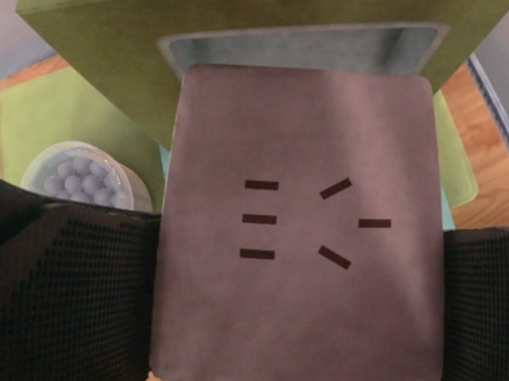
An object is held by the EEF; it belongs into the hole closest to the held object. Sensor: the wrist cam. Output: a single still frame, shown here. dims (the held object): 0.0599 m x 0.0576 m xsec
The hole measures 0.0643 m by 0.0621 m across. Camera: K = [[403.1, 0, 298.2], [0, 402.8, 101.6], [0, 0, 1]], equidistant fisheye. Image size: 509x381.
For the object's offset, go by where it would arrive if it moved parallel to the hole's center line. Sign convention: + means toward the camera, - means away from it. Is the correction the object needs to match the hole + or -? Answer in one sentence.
The correction is +.
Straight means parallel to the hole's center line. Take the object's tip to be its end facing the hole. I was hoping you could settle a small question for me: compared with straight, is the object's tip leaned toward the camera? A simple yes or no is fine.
No
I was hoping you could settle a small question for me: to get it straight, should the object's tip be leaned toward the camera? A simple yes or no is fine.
Yes
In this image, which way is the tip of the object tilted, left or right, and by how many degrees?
Right, 6 degrees
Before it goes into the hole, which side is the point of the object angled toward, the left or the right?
It's angled toward the right.
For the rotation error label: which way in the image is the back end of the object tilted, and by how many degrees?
Left, 6°
